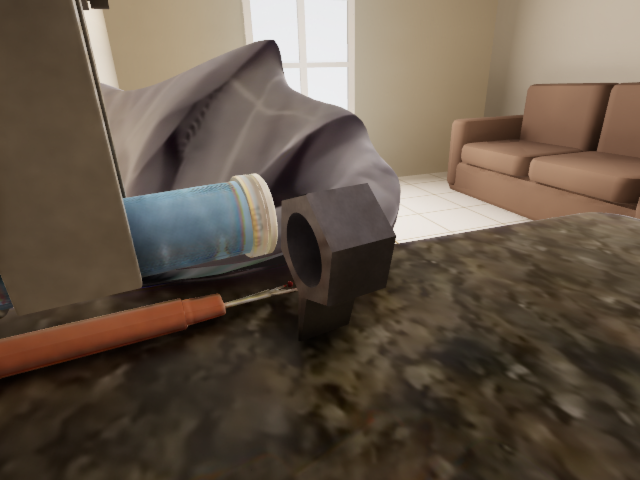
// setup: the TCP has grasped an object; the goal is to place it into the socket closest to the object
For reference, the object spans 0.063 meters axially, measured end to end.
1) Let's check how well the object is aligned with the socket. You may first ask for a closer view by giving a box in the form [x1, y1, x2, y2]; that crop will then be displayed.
[110, 90, 430, 410]
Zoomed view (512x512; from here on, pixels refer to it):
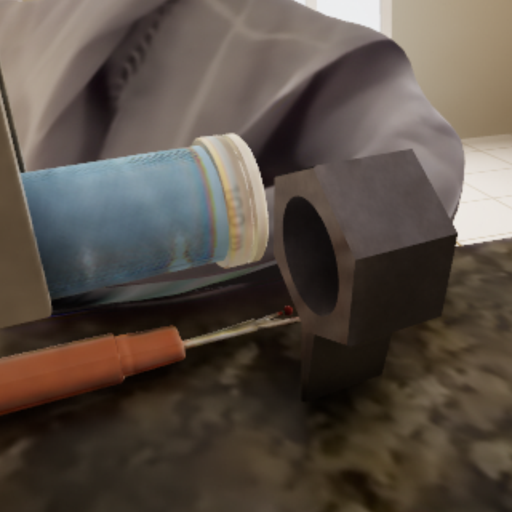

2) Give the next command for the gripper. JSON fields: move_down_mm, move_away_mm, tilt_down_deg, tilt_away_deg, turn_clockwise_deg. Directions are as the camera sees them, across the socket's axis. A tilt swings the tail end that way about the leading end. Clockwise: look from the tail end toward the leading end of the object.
{"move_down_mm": 11.9, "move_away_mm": 8.1, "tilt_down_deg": 0, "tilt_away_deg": -1, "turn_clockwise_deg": 0}
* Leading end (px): [245, 197]
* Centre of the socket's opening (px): [308, 256]
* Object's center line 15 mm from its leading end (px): [149, 215]
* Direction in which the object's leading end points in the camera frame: [0.88, -0.21, 0.43]
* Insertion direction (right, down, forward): [0.87, -0.21, 0.44]
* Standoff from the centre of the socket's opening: 12 mm
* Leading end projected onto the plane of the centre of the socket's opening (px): [312, 184]
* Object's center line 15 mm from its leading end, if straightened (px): [149, 215]
